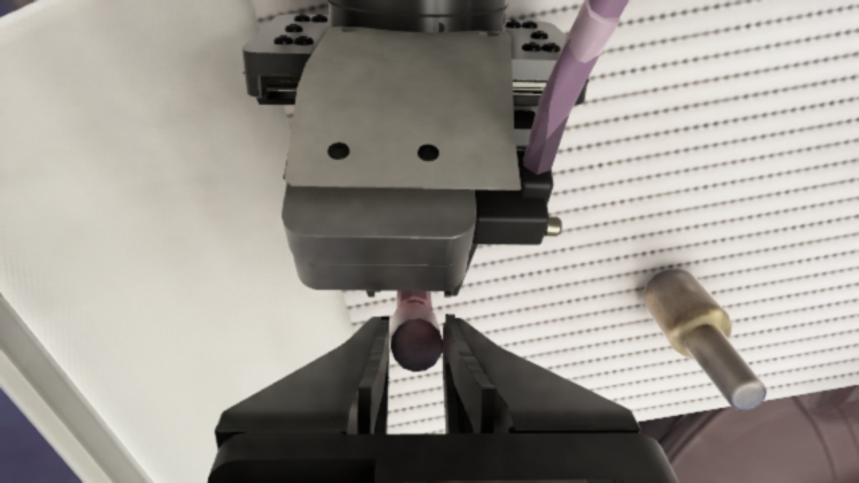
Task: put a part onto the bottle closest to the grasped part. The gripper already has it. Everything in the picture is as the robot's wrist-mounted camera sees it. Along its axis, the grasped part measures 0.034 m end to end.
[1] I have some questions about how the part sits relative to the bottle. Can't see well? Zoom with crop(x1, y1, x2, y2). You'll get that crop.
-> crop(300, 240, 540, 480)
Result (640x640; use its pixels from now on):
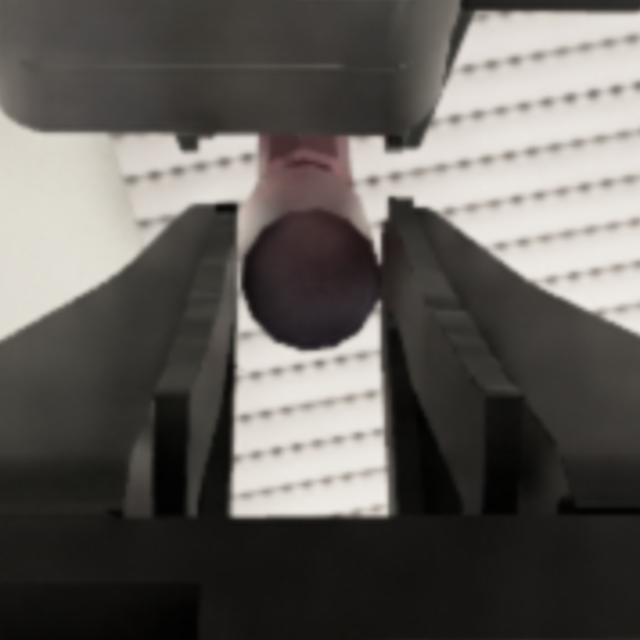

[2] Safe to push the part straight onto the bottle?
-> Not yet. Swing the part's back end 24° away from the camera, pivoting on its leading end. Shift the part 3.0 mm away from the camera. Then guide it straight on.

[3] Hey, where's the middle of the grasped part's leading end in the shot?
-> (303, 231)

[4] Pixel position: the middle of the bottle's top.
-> (304, 189)

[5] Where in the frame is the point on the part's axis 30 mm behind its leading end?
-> (310, 275)

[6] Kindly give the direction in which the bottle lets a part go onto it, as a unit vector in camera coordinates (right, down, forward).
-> [-0.04, -0.43, 0.90]

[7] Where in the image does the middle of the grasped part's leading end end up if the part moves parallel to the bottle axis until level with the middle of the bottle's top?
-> (301, 170)
